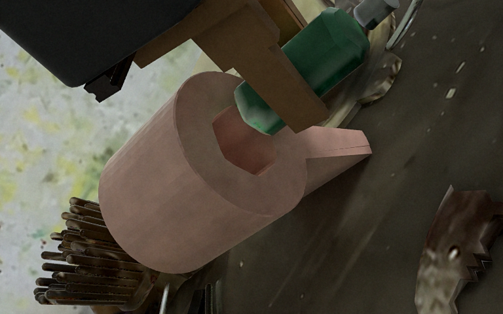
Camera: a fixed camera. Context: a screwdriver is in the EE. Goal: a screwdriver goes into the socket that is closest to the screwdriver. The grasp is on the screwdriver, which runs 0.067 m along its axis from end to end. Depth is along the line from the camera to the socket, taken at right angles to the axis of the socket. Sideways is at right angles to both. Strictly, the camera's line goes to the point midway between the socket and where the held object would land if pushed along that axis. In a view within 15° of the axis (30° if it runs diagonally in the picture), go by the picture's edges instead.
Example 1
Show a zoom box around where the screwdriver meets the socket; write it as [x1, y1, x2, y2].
[170, 0, 460, 290]
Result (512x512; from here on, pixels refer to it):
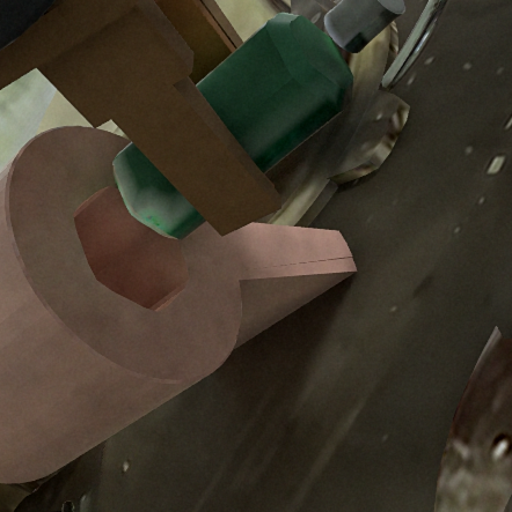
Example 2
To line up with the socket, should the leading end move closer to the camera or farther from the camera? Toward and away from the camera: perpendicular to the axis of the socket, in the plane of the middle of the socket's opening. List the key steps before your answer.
Leading end at (147, 199), socket at (133, 247)
Gap along the axis ≈ 6.4 mm
Pushed straight in, it lands at (129, 214)
Its miss has a component of 18.2 px farther from the camera
Scale that way ≈ 2.9 px/mm
Offset = 18.2 / 2.9 = 6.3 mm
Final answer: closer
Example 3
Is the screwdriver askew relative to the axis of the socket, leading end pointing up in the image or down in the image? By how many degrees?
0 deg
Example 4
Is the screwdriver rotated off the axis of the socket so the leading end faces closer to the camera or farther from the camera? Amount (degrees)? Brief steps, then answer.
If it were straight, the screwdriver would be seen about 53° from end-on
It's seen about 58° from end-on
Its back end leans 58 - 53 = 5° farther from the camera, so its leading end points closer to the camera
Final answer: closer, 5 deg
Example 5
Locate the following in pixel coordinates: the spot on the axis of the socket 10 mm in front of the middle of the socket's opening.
(162, 223)
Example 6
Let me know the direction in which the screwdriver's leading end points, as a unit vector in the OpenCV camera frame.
[-0.64, 0.51, 0.57]
